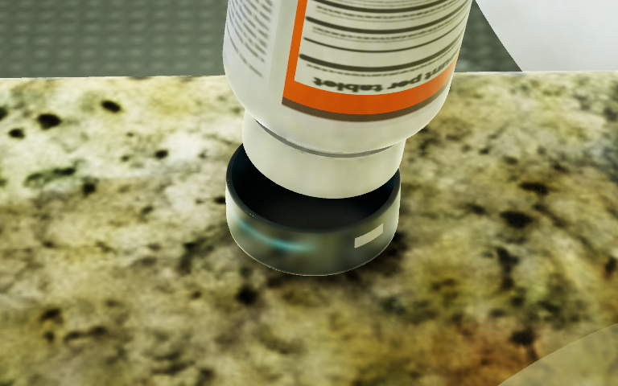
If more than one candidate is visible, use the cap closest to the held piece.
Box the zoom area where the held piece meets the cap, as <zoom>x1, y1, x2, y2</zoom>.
<zoom>200, 0, 540, 340</zoom>
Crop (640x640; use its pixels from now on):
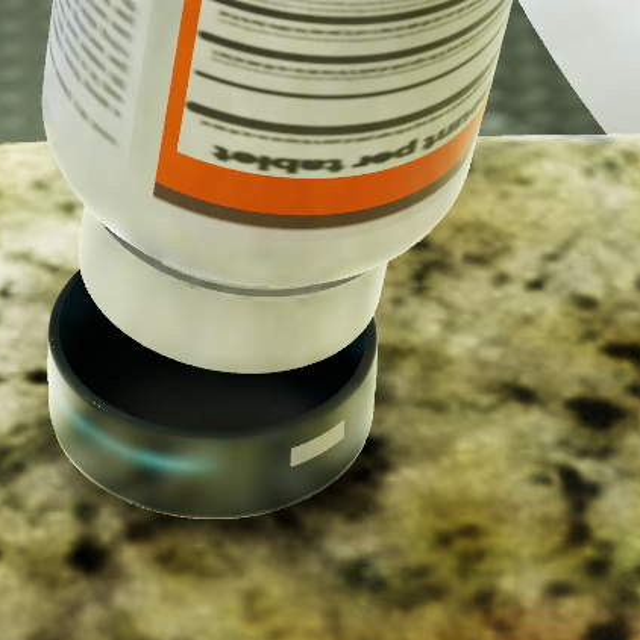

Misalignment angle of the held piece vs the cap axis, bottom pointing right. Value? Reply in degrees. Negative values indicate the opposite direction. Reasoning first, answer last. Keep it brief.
Bottom at (230, 265)
30 mm back along its center line: (265, 74)
If it were straight, that would be at (235, 64)
The difference has a component of 30.4 px right
At about 8.74 px/mm, that's 30.4 / 8.74 = 3.5 mm
Its top leans asin(3.5 / 30) = 7° that way, so its bottom points left
So: -7

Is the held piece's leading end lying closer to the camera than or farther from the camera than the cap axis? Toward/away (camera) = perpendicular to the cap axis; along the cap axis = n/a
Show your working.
Bottom at (230, 265), cap at (213, 327)
Gap along the axis ≈ 5.3 mm
Pushed straight in, it lands at (229, 298)
Its miss has a component of 29.2 px farther from the camera
Scale that way ≈ 5.38 px/mm
Offset = 29.2 / 5.38 = 5.4 mm
So: Farther

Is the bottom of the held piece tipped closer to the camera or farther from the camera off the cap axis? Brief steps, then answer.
If it were straight, the held piece would be seen about 50° from end-on
It's seen about 48° from end-on
Its top leans 50 - 48 = 2° closer to the camera, so its bottom points farther from the camera
So: Farther

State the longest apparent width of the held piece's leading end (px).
304 px

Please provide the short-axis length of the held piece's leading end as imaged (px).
204 px

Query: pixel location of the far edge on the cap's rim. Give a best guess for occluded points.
(215, 229)

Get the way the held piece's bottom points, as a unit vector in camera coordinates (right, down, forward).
[-0.13, 0.71, 0.70]

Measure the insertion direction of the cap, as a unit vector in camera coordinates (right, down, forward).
[-0.02, 0.75, 0.66]

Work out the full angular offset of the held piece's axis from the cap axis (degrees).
7°
